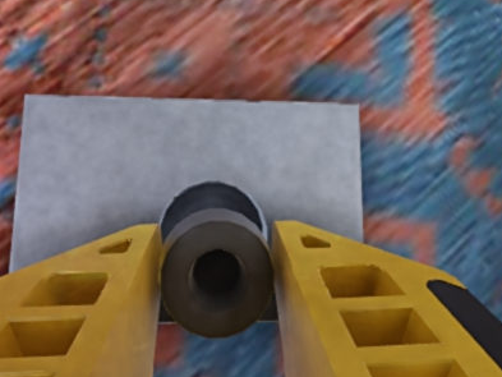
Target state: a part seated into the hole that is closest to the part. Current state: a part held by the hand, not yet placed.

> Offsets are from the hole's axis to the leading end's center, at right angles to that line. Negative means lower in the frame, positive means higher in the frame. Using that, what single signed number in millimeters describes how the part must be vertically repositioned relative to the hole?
+6 mm

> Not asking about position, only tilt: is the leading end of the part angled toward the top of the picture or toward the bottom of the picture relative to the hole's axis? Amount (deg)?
up, 4°

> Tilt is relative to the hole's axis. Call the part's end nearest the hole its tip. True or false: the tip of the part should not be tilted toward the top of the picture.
True

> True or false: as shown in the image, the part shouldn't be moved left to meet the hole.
False

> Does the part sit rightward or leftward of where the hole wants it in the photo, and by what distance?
Rightward, 1 mm

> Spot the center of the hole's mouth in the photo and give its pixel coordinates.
(212, 236)

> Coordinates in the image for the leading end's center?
(215, 264)

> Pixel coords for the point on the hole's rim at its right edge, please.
(267, 236)

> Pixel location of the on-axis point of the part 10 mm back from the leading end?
(217, 275)

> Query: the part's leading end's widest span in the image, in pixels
115 px

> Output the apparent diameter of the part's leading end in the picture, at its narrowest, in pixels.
109 px

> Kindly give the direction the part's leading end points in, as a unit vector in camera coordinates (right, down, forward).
[-0.11, 0.09, 0.99]

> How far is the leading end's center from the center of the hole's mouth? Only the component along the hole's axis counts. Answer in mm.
Unclear from nearly end-on: about 0 to 9 mm. A side view would help.

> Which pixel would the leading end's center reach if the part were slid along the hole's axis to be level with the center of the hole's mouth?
(215, 262)
